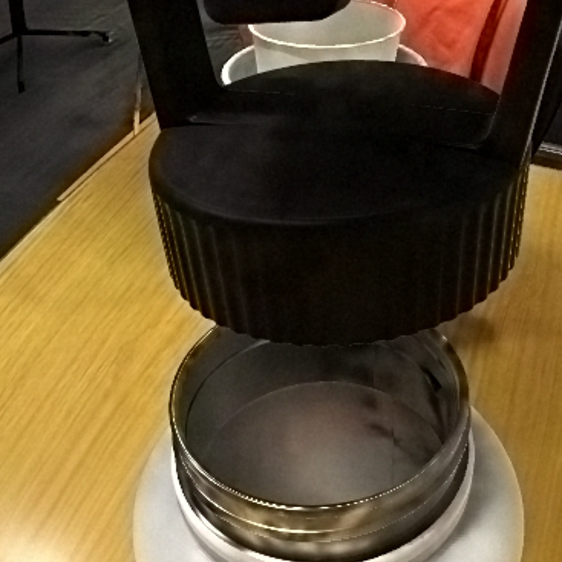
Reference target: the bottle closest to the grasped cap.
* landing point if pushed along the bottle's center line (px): (344, 315)
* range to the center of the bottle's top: 14.8 cm

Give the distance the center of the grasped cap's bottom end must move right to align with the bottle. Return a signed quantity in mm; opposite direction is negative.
-6.0

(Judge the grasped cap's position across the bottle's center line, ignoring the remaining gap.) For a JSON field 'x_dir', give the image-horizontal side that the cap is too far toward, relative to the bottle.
right

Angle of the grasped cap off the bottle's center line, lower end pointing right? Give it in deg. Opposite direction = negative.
3

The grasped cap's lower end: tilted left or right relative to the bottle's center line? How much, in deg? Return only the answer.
right, 3°
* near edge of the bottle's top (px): (323, 513)
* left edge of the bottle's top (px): (166, 393)
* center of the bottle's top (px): (317, 385)

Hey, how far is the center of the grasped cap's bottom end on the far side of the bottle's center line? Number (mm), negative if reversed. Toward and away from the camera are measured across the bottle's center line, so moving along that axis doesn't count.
20.1

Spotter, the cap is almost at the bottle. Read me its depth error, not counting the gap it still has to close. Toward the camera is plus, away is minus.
-20.1 mm
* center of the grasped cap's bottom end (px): (343, 233)
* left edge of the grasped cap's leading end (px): (170, 248)
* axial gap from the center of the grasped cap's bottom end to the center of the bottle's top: 20.7 mm
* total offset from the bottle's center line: 21.0 mm
